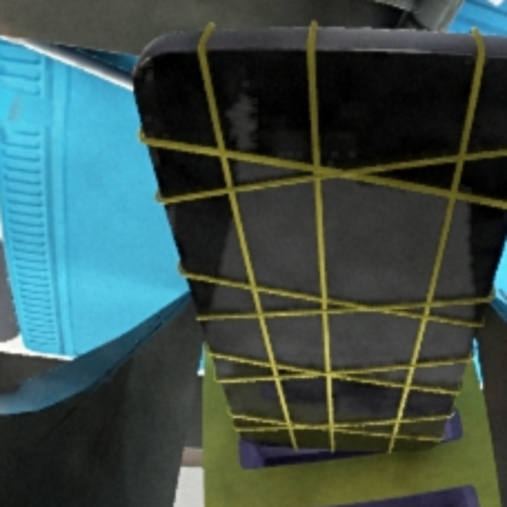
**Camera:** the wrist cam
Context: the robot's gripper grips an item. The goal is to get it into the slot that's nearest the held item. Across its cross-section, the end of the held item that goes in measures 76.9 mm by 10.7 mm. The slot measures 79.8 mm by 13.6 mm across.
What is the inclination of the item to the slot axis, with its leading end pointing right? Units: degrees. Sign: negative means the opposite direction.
-5

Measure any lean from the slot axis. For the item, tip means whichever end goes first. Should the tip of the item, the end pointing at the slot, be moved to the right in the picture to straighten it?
Yes

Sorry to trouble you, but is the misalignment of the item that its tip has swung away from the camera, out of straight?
No

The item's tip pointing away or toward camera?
toward

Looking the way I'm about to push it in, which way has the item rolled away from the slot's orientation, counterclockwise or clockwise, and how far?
Clockwise, 9°.

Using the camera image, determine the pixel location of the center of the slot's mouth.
(350, 439)

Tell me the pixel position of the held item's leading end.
(339, 442)

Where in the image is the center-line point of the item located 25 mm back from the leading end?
(339, 414)

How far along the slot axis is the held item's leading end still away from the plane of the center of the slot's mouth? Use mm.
Hard to tell at this size: probably 0 to 18 mm. A closer look would settle it.

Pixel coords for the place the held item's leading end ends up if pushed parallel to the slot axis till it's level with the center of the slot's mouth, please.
(340, 444)
